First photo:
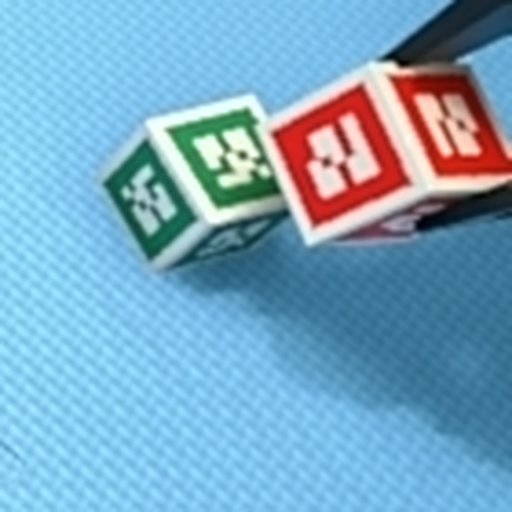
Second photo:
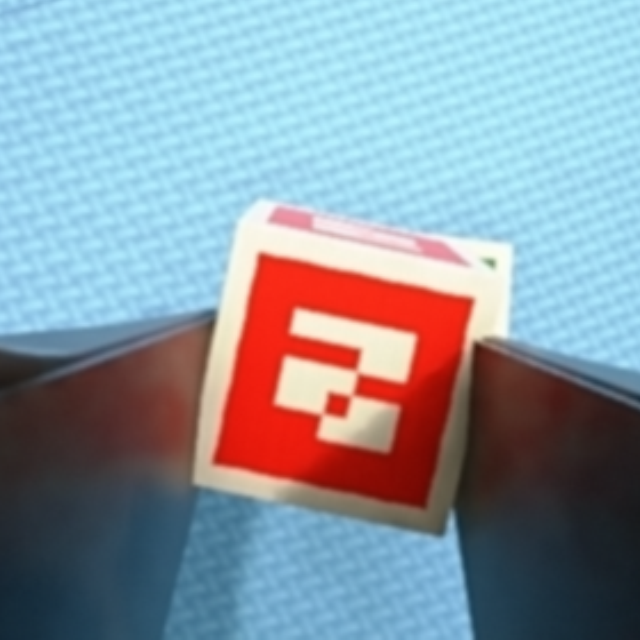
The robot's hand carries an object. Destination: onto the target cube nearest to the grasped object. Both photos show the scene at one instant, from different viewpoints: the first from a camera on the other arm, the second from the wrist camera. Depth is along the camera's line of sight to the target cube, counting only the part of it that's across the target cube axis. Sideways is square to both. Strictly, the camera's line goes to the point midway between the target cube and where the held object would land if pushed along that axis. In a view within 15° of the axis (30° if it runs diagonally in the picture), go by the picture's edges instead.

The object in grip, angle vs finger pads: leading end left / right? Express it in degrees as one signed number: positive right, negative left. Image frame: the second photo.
-1

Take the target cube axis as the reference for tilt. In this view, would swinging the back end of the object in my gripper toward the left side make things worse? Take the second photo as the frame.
Yes

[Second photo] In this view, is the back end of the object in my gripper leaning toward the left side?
Yes

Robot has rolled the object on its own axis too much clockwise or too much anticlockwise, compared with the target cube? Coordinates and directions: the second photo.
clockwise

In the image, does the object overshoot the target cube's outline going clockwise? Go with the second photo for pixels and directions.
Yes.

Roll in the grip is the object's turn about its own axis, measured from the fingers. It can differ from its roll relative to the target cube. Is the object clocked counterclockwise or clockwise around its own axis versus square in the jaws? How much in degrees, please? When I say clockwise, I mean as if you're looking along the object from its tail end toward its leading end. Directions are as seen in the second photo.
8° clockwise

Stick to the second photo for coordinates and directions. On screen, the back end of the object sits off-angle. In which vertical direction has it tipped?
Down

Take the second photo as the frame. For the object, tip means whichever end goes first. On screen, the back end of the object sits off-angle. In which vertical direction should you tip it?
Up
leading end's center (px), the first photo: [328, 183]
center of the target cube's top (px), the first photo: [232, 157]
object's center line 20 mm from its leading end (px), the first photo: [401, 148]
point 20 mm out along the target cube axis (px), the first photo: [275, 118]
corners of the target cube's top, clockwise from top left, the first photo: [145, 120], [252, 93], [322, 195], [211, 224]
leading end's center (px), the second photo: [337, 320]
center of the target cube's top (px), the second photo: [425, 321]
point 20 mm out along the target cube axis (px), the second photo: [459, 320]
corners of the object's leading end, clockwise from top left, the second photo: [258, 199], [459, 243], [413, 439], [215, 396]
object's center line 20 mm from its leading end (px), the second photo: [340, 353]
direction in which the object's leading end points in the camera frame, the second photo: [0.00, -0.06, 1.00]
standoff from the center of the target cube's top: 20 mm
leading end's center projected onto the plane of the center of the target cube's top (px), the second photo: [317, 321]
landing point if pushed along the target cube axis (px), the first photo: [282, 221]

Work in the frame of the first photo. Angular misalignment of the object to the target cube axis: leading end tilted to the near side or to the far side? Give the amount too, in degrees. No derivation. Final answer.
11° to the near side

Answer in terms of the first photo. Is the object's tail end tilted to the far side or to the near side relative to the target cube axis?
far side

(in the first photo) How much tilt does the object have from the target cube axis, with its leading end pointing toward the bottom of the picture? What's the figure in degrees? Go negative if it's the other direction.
-12

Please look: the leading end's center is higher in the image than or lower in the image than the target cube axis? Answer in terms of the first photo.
lower
